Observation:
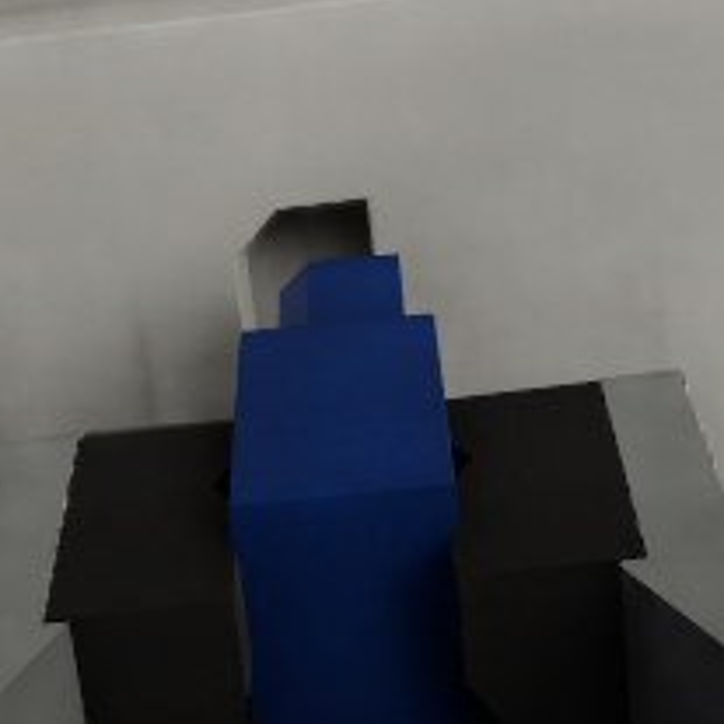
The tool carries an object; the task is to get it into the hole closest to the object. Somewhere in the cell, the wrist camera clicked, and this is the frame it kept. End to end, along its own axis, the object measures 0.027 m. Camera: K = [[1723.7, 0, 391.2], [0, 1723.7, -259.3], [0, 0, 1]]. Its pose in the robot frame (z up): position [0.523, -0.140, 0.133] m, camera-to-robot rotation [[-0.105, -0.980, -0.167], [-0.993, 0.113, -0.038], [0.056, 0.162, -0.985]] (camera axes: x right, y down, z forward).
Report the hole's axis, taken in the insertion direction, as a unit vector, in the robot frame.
[0.00, 0.00, -1.00]
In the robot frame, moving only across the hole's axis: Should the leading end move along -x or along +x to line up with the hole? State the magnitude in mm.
-x, 1.9 mm
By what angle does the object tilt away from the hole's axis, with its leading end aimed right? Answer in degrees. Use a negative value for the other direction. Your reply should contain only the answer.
0.8
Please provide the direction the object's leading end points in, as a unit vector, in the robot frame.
[0.07, -0.02, -1.00]
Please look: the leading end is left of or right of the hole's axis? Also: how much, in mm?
right, 2.4 mm
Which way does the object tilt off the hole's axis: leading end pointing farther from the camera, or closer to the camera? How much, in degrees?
closer, 4.2 degrees
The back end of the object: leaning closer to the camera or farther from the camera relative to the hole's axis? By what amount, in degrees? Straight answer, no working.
farther, 4.2 degrees
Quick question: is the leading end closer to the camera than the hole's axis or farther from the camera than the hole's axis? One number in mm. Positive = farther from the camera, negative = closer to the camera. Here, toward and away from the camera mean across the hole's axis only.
-2.1
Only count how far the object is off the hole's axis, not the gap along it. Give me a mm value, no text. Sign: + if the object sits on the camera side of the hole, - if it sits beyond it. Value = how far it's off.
2.1
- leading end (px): (348, 368)
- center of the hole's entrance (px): (312, 326)
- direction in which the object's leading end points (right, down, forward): [-0.05, -0.24, 0.97]
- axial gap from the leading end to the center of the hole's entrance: 10.0 mm
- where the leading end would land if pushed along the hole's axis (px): (344, 297)
